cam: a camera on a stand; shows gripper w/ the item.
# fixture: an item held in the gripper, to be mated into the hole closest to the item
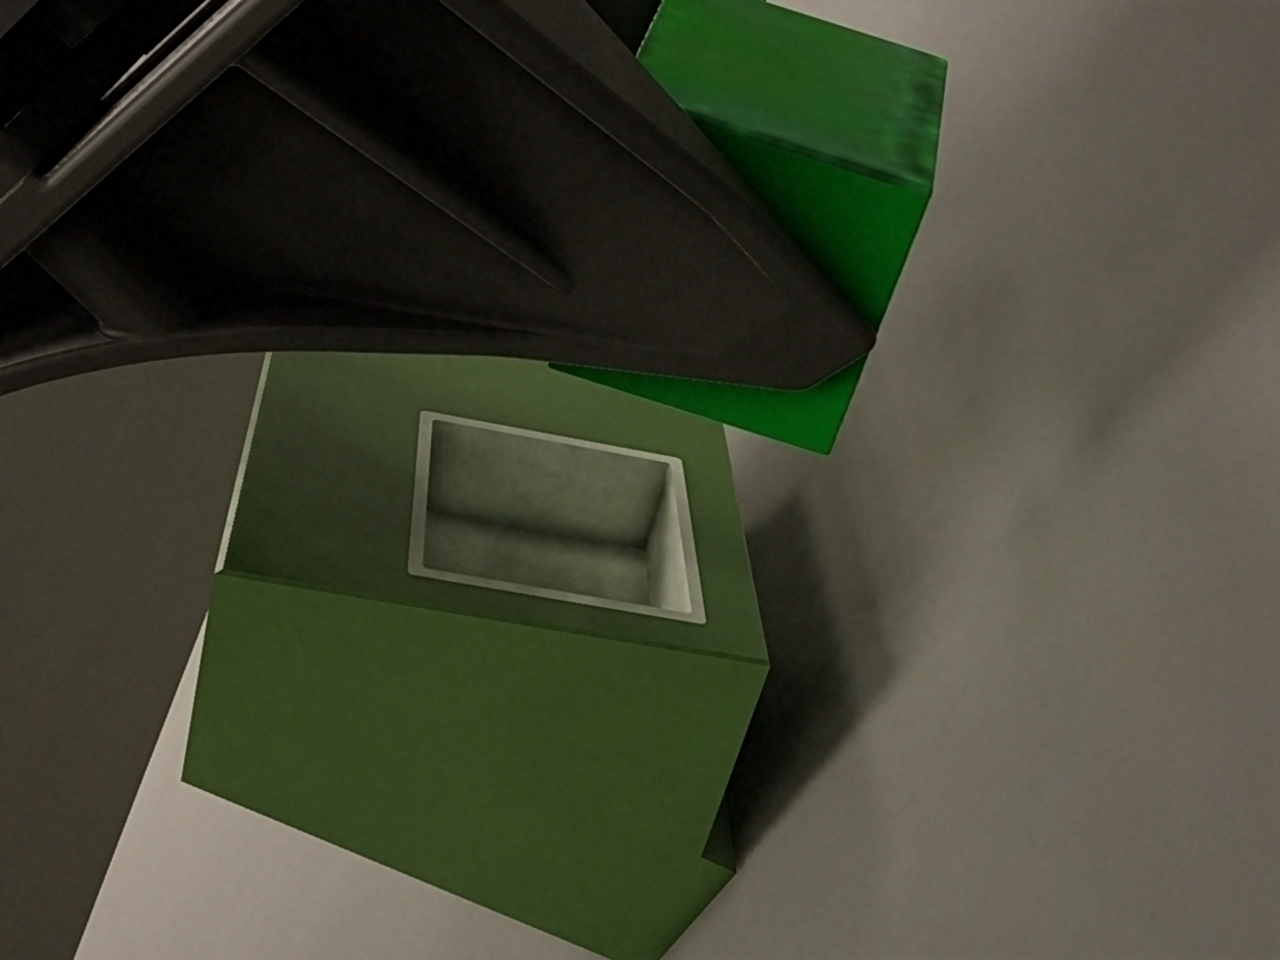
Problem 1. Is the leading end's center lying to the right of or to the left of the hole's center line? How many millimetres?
Right, 13.9 mm

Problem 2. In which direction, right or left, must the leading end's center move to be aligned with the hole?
Left

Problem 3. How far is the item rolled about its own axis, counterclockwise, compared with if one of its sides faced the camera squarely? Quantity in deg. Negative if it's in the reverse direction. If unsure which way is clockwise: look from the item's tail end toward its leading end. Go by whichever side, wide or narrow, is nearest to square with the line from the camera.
1

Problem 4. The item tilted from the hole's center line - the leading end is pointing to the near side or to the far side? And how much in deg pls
Far side, 6°

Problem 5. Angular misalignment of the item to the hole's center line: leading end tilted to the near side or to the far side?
Far side

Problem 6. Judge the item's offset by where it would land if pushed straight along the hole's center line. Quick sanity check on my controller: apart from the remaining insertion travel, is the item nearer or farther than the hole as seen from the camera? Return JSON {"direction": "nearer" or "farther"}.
{"direction": "nearer"}

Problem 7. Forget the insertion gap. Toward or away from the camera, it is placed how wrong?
Too much toward the camera

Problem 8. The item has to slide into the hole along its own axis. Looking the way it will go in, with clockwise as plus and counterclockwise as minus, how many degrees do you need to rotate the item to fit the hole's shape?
-13°

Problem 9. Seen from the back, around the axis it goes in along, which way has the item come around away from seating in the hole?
Clockwise

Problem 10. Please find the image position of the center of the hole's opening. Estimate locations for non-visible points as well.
[555, 511]

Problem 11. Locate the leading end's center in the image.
[710, 336]

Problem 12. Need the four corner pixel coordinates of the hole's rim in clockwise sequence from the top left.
[432, 418], [670, 463], [691, 613], [422, 567]

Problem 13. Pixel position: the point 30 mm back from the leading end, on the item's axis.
[774, 140]

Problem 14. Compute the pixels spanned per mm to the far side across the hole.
3.6

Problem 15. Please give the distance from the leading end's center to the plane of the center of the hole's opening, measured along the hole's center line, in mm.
37.0 mm

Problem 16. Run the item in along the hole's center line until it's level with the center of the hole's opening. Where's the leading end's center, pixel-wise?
[641, 558]

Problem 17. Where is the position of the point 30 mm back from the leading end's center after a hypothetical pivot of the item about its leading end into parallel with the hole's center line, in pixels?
[773, 129]
